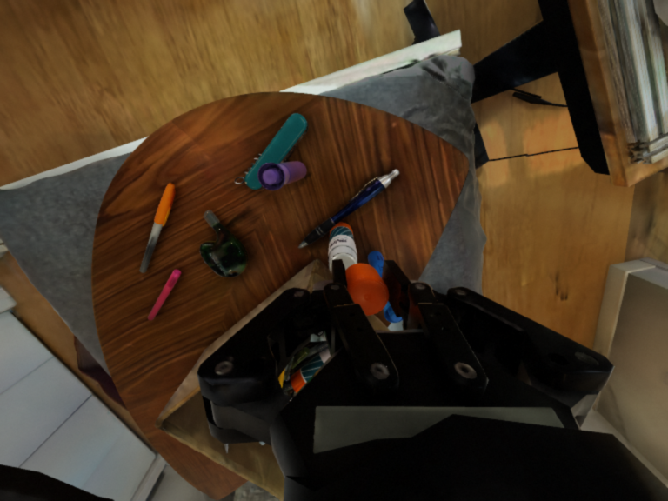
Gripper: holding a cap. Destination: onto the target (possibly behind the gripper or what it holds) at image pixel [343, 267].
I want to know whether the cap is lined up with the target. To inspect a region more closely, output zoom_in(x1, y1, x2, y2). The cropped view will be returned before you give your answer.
zoom_in(300, 230, 400, 330)
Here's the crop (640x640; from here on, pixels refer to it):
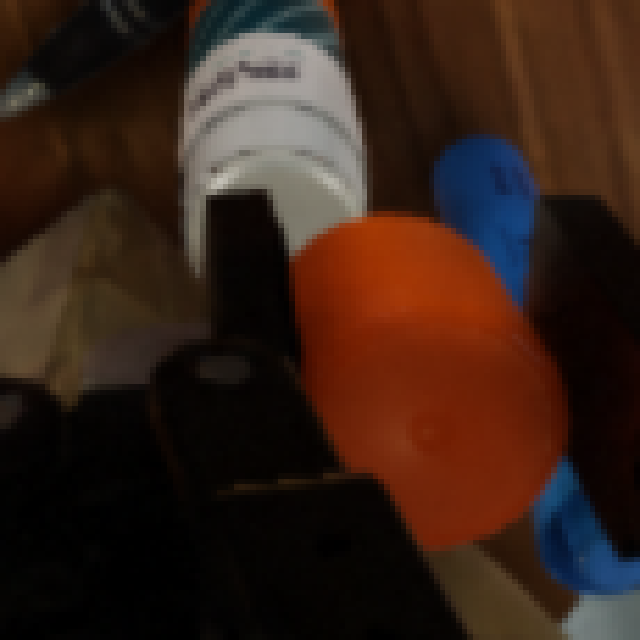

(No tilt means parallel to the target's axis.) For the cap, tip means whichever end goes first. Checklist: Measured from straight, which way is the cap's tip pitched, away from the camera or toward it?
The tip is pitched 4° away from the camera.

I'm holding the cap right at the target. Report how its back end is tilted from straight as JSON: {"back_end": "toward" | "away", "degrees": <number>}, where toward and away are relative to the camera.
{"back_end": "toward", "degrees": 4}

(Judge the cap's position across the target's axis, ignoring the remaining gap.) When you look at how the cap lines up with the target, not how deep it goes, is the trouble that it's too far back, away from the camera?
No

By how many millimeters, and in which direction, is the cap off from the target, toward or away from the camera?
2 mm toward the camera

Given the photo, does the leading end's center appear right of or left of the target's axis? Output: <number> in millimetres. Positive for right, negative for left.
12

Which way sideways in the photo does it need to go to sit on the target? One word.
left

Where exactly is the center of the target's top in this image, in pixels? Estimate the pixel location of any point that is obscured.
x=278, y=241

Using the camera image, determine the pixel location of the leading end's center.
x=385, y=328

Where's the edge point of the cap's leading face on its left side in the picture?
x=262, y=344

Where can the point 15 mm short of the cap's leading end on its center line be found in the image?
x=408, y=386

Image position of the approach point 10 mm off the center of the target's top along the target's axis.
x=279, y=275

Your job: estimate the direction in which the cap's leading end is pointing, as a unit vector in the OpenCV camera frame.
[-0.05, -0.28, 0.96]

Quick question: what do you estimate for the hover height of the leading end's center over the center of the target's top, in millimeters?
29

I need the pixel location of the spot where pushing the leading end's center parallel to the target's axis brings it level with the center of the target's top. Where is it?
x=367, y=221
